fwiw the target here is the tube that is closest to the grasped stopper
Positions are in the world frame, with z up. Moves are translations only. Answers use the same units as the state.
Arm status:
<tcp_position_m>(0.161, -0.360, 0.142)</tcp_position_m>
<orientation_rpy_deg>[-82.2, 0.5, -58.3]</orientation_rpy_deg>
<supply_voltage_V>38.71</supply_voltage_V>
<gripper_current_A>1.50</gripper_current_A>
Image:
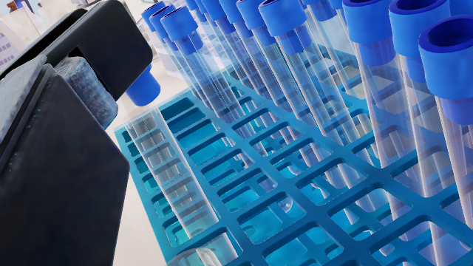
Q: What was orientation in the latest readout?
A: [-82.2, 0.5, -58.3]
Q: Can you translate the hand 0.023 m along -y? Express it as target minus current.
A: (0.000, -0.023, 0.000)
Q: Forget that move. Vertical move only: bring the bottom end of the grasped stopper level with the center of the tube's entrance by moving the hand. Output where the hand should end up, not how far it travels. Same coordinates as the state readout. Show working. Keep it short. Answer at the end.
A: Now at (0.161, -0.360, 0.142)
Move by (0.000, 0.000, -0.002)
x: 0.161 + 0.000 = 0.161
y: -0.360 + 0.000 = -0.360
z: 0.142 - 0.002 = 0.140
So: (0.161, -0.360, 0.140)
